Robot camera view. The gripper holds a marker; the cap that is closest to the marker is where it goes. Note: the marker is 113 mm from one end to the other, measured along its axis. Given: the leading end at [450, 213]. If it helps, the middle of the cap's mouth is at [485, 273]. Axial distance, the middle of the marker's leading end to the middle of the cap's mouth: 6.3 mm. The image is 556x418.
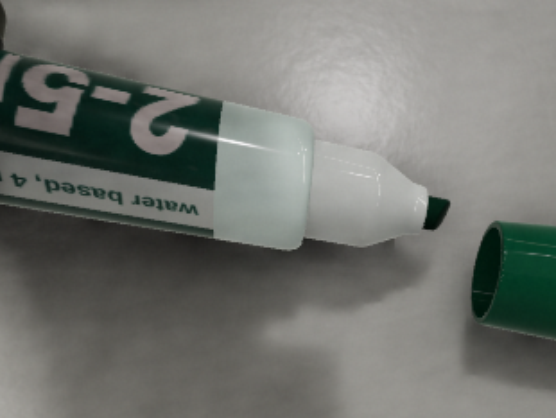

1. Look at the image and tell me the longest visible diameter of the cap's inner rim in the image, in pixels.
92 px
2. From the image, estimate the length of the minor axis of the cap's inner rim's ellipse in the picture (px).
25 px
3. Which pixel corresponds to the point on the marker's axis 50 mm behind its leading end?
[86, 141]
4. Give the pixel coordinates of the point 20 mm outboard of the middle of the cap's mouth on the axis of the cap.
[355, 254]
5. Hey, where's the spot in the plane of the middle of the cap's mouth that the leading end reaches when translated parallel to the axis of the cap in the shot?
[489, 219]
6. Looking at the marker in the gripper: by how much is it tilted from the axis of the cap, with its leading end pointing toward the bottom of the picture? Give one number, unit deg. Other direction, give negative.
1
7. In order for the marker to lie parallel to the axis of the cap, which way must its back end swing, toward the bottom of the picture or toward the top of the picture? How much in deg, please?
down, 1 degree
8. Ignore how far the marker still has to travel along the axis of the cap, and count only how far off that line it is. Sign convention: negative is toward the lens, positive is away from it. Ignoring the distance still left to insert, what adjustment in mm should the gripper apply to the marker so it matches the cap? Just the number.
-3.3
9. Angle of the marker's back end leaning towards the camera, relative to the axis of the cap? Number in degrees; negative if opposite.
5
